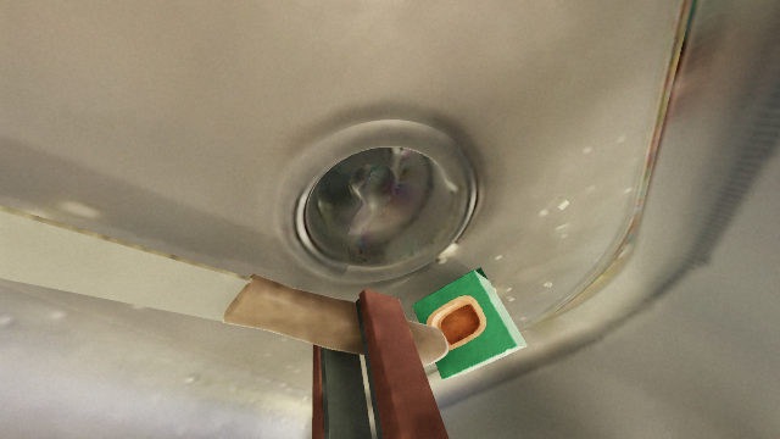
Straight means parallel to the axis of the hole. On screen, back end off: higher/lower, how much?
Higher, 8°
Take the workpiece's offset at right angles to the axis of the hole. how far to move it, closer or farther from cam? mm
closer, 8.4 mm
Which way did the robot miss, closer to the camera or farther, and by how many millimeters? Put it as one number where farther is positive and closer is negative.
+8.4 mm
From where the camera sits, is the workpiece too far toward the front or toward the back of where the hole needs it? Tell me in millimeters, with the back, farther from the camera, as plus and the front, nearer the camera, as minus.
+8.4 mm
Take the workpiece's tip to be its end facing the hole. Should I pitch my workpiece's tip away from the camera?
Yes.
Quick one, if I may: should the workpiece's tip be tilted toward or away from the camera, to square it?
Away
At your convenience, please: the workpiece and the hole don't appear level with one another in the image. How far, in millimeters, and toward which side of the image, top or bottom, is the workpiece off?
Toward the bottom, 14.7 mm
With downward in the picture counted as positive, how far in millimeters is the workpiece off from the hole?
+14.7 mm
